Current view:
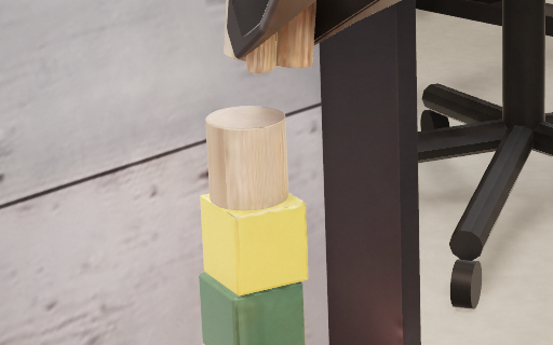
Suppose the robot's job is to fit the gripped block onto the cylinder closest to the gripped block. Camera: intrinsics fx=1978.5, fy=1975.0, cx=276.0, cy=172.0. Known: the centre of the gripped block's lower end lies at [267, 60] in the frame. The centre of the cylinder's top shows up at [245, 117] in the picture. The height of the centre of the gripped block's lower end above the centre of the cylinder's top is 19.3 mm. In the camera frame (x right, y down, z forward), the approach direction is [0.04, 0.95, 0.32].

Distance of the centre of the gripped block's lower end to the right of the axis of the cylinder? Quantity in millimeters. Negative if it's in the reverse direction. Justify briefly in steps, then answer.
Lower end at [267, 60], cylinder at [245, 117]
Gap along the axis ≈ 19.3 mm
Pushed straight on, it lands at [269, 113]
Its miss has a component of 24.6 px to the right
Scale that way ≈ 2.84 px/mm
Offset = 24.6 / 2.84 = 8.7 mm
Final answer: 8.7
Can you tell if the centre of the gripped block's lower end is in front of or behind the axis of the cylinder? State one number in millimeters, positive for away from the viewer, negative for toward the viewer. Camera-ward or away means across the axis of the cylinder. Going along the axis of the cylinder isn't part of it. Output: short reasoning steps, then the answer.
Lower end at [267, 60], cylinder at [245, 117]
Gap along the axis ≈ 19.3 mm
Pushed straight on, it lands at [269, 113]
Its miss has a component of 3.0 px away from the viewer
Scale that way ≈ 0.84 px/mm
Offset = 3.0 / 0.84 = 3.6 mm
Final answer: 3.6
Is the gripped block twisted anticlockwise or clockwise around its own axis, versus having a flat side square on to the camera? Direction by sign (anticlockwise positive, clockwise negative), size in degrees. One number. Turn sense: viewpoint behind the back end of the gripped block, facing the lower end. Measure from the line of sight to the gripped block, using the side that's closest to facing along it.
29
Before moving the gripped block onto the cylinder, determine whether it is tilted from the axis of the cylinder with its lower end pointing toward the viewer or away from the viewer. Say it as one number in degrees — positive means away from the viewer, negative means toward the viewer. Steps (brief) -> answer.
If it were straight, the gripped block would be seen about 74° from end-on
It's seen about 72° from end-on
Its back end leans 74 - 72 = 2° toward the viewer, so its lower end points away from the viewer
Final answer: 2
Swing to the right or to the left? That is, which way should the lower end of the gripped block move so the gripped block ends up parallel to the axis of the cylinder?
Right
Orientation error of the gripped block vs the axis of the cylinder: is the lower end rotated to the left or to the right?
Left
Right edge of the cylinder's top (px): [285, 115]
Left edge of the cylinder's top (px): [205, 118]
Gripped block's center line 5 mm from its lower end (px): [268, 47]
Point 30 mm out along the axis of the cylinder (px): [241, 34]
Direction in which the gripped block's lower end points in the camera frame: [-0.05, 0.93, 0.37]
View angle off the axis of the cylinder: 73°
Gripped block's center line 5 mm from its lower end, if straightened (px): [267, 46]
